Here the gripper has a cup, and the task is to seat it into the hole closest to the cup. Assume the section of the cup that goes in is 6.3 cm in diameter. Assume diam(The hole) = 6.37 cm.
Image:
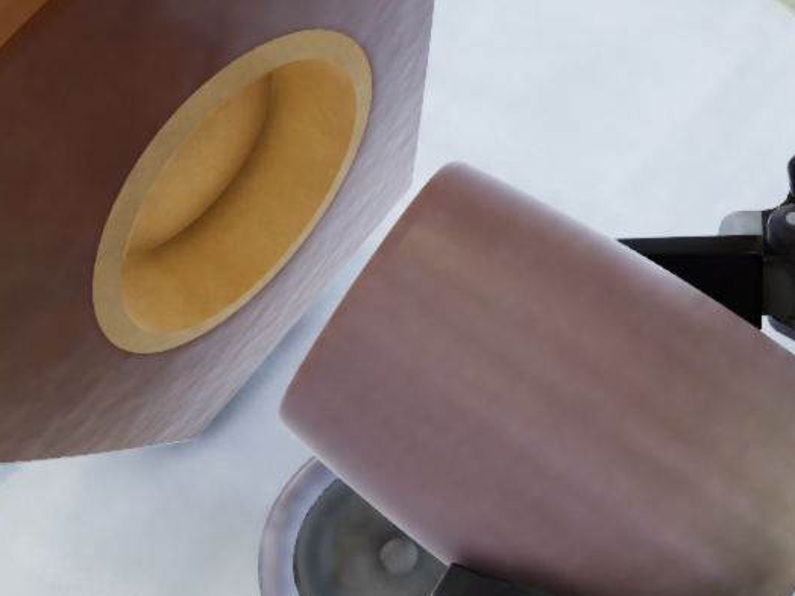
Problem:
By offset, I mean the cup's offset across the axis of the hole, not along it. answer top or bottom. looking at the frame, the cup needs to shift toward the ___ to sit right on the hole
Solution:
bottom
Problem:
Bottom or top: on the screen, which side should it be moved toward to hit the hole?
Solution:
bottom
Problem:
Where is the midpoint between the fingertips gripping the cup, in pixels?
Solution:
(522, 411)
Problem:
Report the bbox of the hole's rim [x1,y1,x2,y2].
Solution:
[120, 58, 355, 332]
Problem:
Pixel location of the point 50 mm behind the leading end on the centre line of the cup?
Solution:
(581, 436)
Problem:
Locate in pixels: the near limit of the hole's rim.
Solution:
(176, 148)
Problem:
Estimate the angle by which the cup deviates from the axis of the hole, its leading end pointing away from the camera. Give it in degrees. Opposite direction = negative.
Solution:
-5
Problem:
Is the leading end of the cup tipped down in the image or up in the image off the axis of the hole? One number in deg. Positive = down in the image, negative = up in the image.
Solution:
4
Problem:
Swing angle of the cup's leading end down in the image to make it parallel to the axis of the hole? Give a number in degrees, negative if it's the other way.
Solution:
-4
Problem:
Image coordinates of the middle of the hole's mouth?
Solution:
(253, 208)
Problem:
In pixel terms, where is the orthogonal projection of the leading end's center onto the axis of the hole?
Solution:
(362, 293)
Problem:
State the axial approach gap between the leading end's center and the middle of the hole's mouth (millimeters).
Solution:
27.0 mm
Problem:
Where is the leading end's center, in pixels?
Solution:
(366, 289)
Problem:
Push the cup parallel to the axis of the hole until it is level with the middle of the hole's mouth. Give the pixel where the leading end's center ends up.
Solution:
(258, 204)
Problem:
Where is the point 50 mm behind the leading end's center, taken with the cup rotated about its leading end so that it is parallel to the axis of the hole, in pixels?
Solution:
(577, 456)
